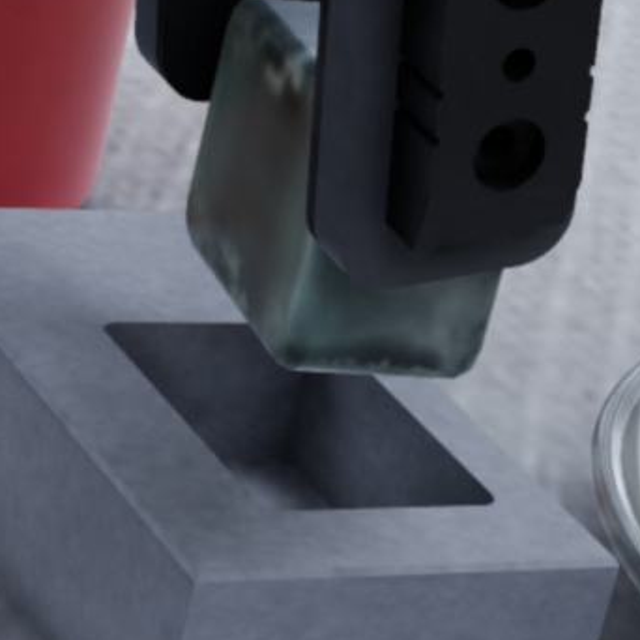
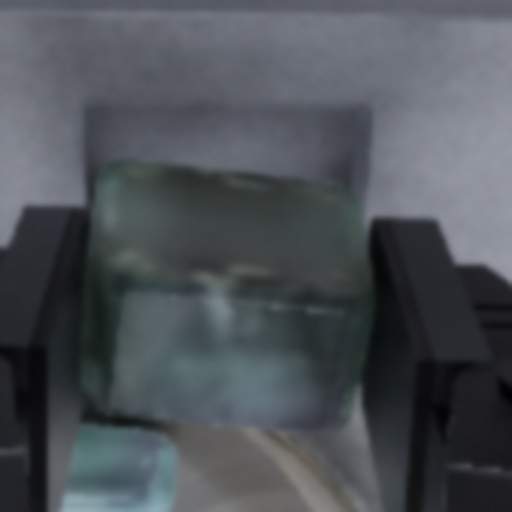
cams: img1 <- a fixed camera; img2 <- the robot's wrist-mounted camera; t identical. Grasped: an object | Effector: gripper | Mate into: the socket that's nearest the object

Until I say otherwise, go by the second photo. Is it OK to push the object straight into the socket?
No. Twist the object 6.7° anticlockwise, as seen from its tail end. Then guide it straight in.

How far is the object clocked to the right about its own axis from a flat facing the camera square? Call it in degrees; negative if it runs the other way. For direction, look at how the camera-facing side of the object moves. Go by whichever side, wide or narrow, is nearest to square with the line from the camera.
8.9

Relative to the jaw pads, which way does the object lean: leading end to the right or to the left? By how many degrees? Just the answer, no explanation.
Left, 1.3°
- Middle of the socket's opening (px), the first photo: (294, 411)
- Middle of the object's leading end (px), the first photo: (320, 311)
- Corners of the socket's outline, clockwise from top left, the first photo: (96, 322), (320, 323), (502, 504), (265, 511)
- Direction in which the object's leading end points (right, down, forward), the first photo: [-0.22, 0.88, 0.42]
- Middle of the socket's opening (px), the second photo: (222, 186)
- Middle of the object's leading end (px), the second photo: (221, 231)
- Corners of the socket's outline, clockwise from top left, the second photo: (74, 99), (374, 102), (361, 268), (78, 266)
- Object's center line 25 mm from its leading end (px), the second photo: (224, 361)
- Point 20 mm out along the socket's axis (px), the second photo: (226, 278)
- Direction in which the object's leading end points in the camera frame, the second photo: [0.00, -0.47, 0.88]
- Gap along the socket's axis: 10.3 mm
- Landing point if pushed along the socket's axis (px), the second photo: (219, 186)
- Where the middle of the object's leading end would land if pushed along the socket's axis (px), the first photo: (295, 413)
